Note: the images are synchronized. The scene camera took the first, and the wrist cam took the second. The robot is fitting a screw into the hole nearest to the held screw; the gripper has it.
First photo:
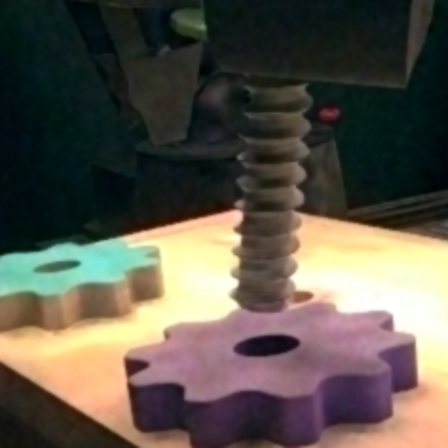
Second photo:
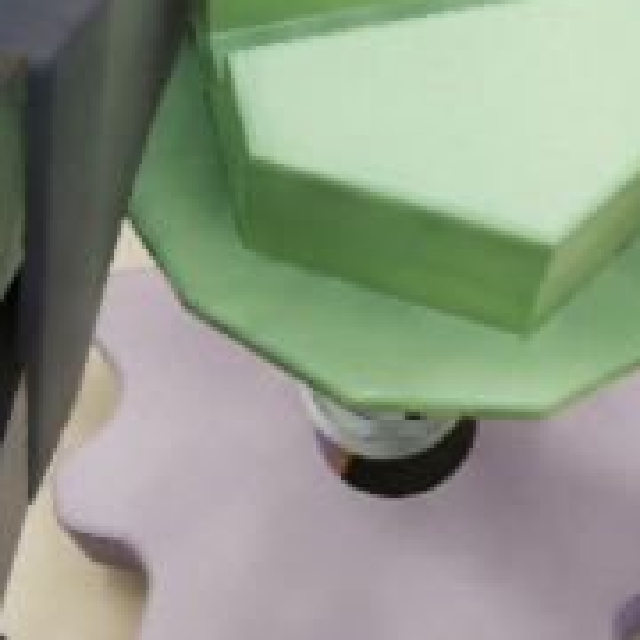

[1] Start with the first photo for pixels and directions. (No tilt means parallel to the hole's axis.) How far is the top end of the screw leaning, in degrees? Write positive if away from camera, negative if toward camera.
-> -6°

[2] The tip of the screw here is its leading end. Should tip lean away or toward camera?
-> toward

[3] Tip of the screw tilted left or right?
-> Left

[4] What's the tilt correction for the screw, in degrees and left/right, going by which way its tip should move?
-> 10° right
